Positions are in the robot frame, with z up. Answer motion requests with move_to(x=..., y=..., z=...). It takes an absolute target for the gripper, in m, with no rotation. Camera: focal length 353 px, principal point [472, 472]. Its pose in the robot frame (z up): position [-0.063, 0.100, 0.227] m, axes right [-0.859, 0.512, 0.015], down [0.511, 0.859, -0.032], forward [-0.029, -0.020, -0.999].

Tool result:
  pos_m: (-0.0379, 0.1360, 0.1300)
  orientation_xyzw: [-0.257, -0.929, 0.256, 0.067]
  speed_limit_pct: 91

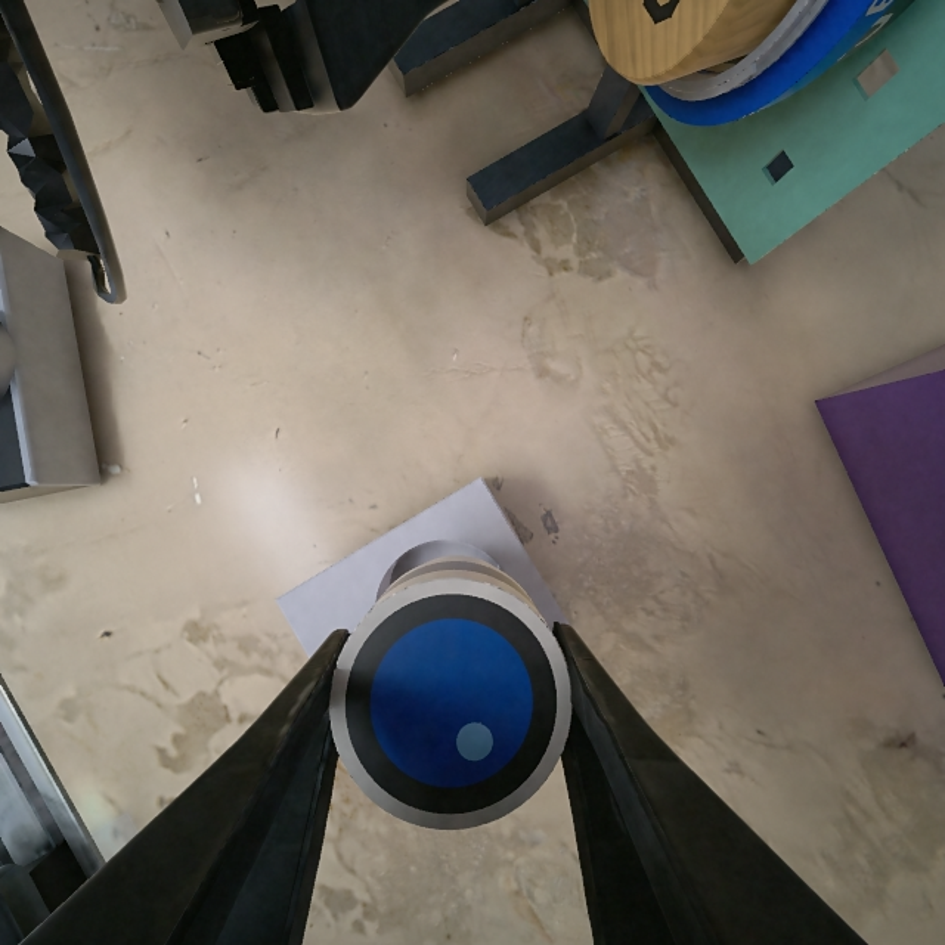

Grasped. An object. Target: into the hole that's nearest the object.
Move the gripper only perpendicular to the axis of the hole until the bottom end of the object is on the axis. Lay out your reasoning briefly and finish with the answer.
Now at (-0.0379, 0.1360, 0.1300)
Move by (0.0072, 0.0004, 0.0000)
x: -0.0379 + 0.0072 = -0.0307
y: 0.1360 + 0.0004 = 0.1364
z: 0.1300 + 0.0000 = 0.1300
Answer: move_to(x=-0.0307, y=0.1364, z=0.1300)
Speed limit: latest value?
91%
